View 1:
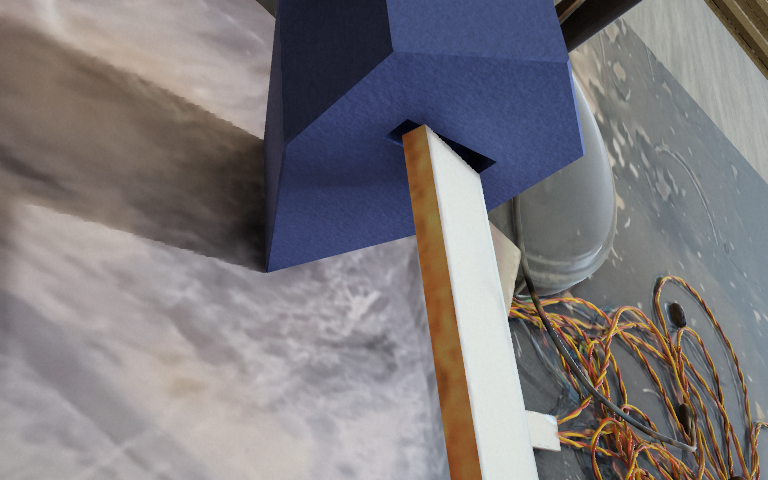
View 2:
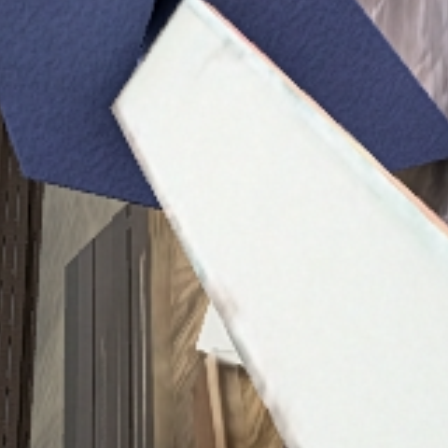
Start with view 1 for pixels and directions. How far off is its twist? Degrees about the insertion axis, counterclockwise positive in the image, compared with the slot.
-17
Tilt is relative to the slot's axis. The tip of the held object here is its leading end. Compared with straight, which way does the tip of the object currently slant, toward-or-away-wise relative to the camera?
Toward the camera
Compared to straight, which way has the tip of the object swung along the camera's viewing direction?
Toward the camera
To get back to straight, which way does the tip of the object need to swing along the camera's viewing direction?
Away from the camera
